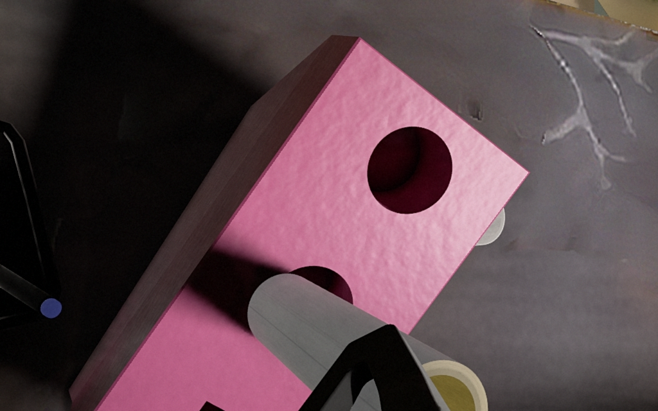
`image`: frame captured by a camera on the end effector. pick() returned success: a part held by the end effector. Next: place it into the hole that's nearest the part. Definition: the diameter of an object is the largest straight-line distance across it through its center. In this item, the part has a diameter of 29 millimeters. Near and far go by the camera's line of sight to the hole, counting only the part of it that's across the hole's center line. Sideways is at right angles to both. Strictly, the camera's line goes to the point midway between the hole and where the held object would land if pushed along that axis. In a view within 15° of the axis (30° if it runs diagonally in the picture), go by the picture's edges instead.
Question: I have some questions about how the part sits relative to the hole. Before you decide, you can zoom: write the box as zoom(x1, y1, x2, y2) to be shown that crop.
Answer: zoom(220, 201, 430, 411)
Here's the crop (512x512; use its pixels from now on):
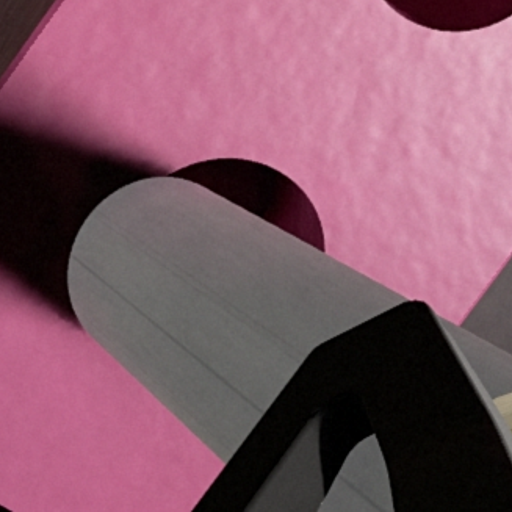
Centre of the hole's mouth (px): x=221, y=259
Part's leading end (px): x=158, y=269
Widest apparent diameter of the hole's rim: 214 px
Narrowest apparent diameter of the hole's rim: 194 px
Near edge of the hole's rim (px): x=182, y=167
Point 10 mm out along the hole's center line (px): x=233, y=284
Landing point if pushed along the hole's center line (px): x=154, y=259

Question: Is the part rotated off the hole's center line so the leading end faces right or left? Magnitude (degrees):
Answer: Left, 12.7°

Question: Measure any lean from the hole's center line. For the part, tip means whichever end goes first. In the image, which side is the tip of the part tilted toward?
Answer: Left

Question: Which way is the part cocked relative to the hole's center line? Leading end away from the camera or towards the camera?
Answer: Away

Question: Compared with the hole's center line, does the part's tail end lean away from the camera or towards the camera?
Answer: Towards

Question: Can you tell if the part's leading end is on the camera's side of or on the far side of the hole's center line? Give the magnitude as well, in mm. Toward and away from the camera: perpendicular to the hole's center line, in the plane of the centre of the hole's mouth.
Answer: Camera's side, 4.7 mm

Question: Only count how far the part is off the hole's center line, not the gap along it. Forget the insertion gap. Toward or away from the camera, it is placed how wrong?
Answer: Too much toward the camera
